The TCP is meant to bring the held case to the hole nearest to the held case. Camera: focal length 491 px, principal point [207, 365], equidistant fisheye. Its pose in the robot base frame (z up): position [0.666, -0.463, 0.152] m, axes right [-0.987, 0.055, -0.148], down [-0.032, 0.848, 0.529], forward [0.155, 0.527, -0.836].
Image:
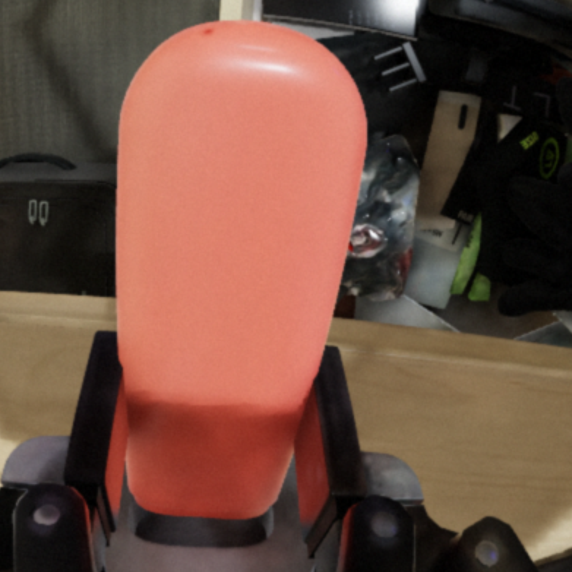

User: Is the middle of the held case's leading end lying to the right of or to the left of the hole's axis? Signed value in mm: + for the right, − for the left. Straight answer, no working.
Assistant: 1
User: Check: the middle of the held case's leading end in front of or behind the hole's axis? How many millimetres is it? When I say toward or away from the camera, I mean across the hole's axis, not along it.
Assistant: 4 mm behind
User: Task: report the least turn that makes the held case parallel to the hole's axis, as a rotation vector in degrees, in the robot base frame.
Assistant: [1, 1, 3]
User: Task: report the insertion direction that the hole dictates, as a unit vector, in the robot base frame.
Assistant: [0.10, 0.97, -0.21]
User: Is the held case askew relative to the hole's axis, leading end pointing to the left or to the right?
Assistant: Left
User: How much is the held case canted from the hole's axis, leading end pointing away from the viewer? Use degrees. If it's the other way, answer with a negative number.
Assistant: 1
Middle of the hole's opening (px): [200, 516]
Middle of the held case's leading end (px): [202, 491]
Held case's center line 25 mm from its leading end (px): [208, 442]
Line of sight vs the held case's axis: 30 degrees
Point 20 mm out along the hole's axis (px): [200, 481]
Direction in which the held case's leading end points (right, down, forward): [-0.07, 0.70, 0.72]
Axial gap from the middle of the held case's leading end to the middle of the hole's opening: 8 mm
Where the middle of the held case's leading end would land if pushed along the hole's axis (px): [202, 504]
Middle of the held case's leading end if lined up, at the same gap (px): [200, 503]
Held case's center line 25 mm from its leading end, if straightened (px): [203, 440]
